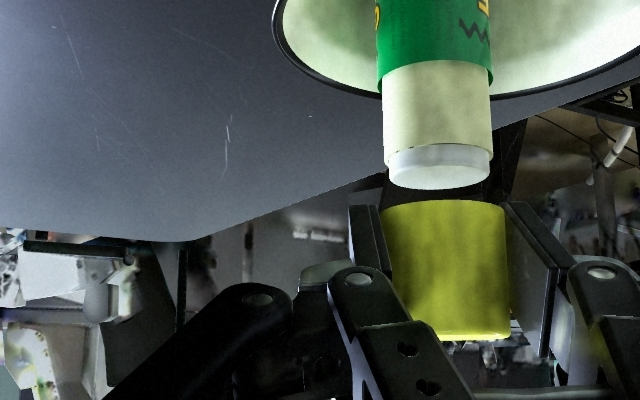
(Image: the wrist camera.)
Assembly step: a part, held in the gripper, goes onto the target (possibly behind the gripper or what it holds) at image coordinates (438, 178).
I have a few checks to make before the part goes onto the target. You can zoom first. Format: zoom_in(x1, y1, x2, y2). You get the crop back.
zoom_in(320, 100, 590, 370)
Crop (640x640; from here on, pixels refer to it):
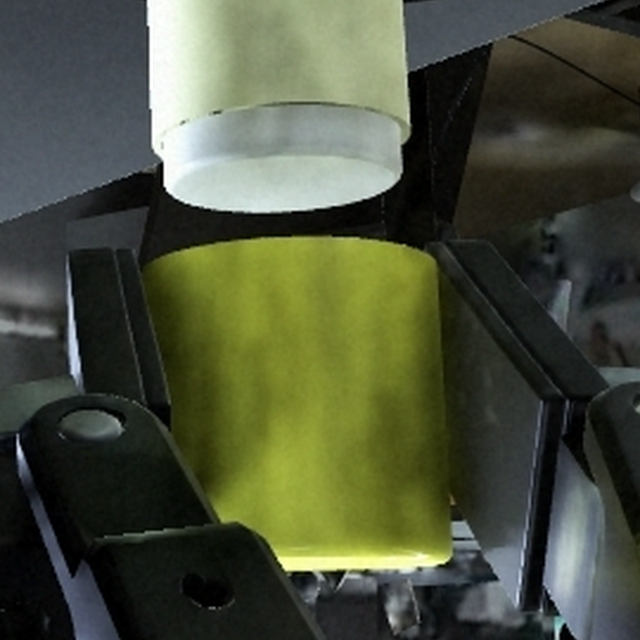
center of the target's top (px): (282, 186)
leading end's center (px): (285, 271)
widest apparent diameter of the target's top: 238 px
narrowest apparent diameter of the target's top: 60 px
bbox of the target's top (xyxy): [165, 154, 403, 215]
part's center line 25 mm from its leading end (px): (295, 515)
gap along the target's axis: 9.4 mm
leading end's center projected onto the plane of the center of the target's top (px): (281, 183)

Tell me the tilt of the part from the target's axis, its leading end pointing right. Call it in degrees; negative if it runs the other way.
0
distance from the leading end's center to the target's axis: 1.4 mm
